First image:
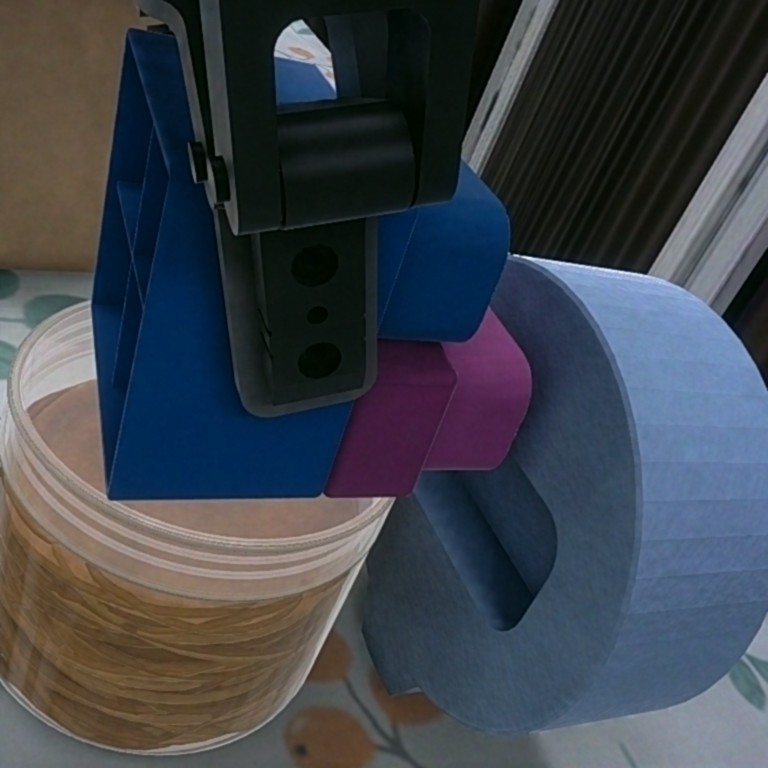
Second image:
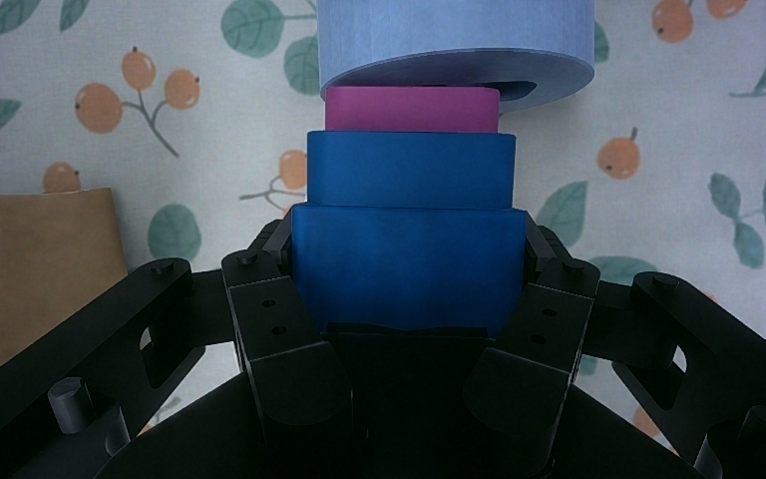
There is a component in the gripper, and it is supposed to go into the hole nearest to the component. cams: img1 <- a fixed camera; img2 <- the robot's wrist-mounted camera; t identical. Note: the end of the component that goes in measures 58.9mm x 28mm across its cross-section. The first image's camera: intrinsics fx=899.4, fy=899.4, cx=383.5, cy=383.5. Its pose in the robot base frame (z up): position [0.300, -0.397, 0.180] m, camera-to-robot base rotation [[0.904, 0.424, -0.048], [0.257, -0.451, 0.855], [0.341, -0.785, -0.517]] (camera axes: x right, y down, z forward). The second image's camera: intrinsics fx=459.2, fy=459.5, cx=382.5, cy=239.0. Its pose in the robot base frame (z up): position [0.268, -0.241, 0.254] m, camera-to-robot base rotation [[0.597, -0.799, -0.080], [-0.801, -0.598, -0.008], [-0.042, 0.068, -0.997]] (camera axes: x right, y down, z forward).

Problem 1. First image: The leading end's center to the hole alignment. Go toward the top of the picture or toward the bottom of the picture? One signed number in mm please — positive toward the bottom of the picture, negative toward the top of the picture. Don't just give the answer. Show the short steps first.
Leading end at (461, 348), hole at (466, 487)
Gap along the axis ≈ 5.0 mm
Pushed straight in, it lands at (479, 350)
Its miss has a component of 137.6 px toward the top of the picture
Scale that way ≈ 4.47 px/mm
Offset = 137.6 / 4.47 = 30.8 mm
Final answer: 30.8

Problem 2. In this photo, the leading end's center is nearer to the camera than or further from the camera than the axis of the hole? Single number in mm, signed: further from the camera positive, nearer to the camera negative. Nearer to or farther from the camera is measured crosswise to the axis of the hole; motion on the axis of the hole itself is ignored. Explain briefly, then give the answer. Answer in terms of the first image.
The first image: leading end at (461, 348), hole at (466, 487)
The second image: leading end at (411, 93), hole at (451, 94)
Let g be the gap along the axis, d the offset away from the first image's camera, and s the offset downward in the first image
s ≈ -30.8 mm
In the first image it looks 0.6 mm out along the axis: 0.82 g + 0.57 d + 0.05 s = 0.6
In the second image it looks -13.7 mm across the axis (right is positive): -0.84 d + 0.54 s = -13.7
Solving: g = 5.0 mm, d = -3.5 mm
Final answer: -3.5

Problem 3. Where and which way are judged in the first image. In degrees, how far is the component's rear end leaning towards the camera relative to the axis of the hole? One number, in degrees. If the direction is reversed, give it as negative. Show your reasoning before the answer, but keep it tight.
Leading end at (461, 348)
50 mm back along its center line: (239, 332)
If it were straight, that would be at (246, 330)
The difference has a component of 7.9 px further from the camera
At about 1.88 px/mm, that's 7.9 / 1.88 = 4.2 mm
Its rear end leans asin(4.2 / 50) = 5° that way, so its leading end points nearer to the camera
Final answer: -5

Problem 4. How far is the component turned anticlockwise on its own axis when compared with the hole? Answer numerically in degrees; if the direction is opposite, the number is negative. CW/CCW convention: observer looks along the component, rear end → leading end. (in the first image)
1
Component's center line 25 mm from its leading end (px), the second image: (409, 165)
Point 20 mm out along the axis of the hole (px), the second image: (452, 144)
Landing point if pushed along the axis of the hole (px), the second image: (411, 78)
